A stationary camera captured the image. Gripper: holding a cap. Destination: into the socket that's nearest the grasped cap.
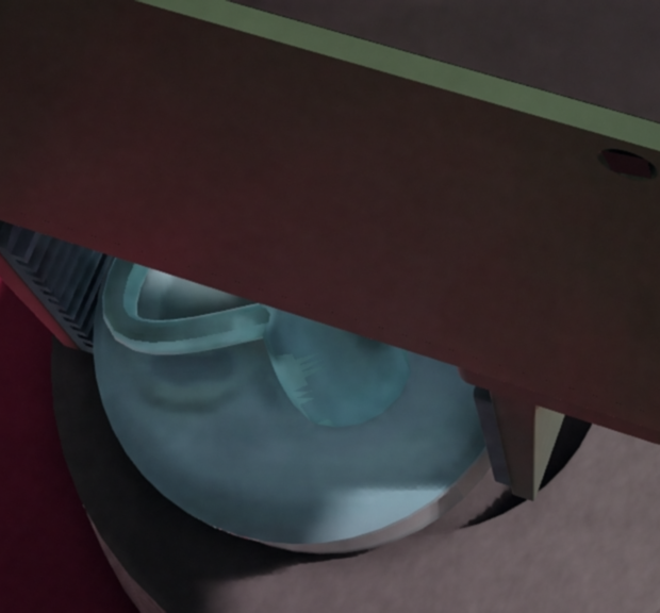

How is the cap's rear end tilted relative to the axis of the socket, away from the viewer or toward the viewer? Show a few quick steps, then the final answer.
Lower end at (331, 358)
20 mm back along its center line: (308, 327)
If it were straight, that would be at (329, 310)
The difference has a component of 16.3 px toward the viewer
At about 6.03 px/mm, that's 16.3 / 6.03 = 2.7 mm
Its rear end leans asin(2.7 / 20) = 8° that way, so its lower end points away from the viewer
So: Toward

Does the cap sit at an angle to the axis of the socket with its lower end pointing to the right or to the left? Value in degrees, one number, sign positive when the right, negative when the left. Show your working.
Lower end at (331, 358)
20 mm back along its center line: (308, 327)
If it were straight, that would be at (329, 310)
The difference has a component of 20.7 px to the left
At about 6.54 px/mm, that's 20.7 / 6.54 = 3.2 mm
Its rear end leans asin(3.2 / 20) = 9° that way, so its lower end points to the right
So: 9

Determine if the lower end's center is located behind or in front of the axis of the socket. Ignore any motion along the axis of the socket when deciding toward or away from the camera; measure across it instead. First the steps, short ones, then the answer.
Lower end at (331, 358), socket at (409, 343)
Gap along the axis ≈ 7.9 mm
Pushed straight in, it lands at (332, 376)
Its miss has a component of 33.1 px toward the viewer
Scale that way ≈ 5.57 px/mm
Offset = 33.1 / 5.57 = 5.9 mm
So: In front

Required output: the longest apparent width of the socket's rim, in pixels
396 px

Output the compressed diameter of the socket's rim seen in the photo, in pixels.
365 px

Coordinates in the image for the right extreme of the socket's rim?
(607, 345)

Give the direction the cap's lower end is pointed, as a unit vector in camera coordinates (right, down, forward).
[0.15, 0.26, 0.95]

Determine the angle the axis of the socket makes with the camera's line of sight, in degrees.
22°
